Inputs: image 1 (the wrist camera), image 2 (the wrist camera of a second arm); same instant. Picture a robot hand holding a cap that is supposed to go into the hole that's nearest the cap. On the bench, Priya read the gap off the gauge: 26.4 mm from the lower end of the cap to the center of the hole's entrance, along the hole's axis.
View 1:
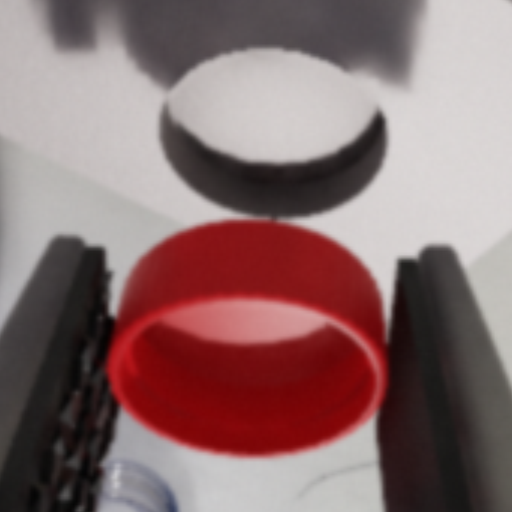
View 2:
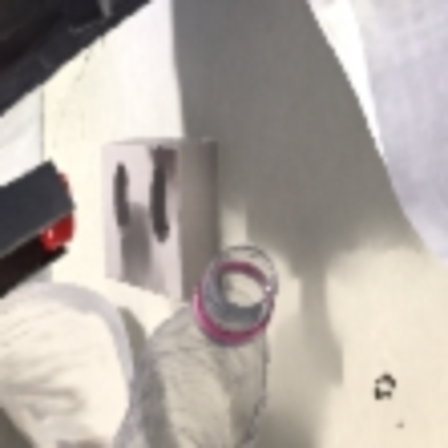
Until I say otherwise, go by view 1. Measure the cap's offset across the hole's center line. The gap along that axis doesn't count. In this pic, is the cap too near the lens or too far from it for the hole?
Too far
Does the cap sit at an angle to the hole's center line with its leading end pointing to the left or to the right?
left
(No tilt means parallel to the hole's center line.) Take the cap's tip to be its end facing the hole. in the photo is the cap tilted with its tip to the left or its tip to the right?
left
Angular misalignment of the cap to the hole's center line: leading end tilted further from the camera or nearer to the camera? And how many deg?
further, 5°
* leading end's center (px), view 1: (252, 307)
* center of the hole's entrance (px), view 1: (272, 141)
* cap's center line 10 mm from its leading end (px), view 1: (247, 376)
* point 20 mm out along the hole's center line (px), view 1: (257, 254)
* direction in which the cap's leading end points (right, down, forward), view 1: [0.13, -0.55, 0.83]
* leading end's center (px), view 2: (67, 205)
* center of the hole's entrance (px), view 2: (121, 199)
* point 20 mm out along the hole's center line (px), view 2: (81, 207)
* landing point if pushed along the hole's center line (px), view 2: (121, 194)
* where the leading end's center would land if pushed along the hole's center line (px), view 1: (272, 152)
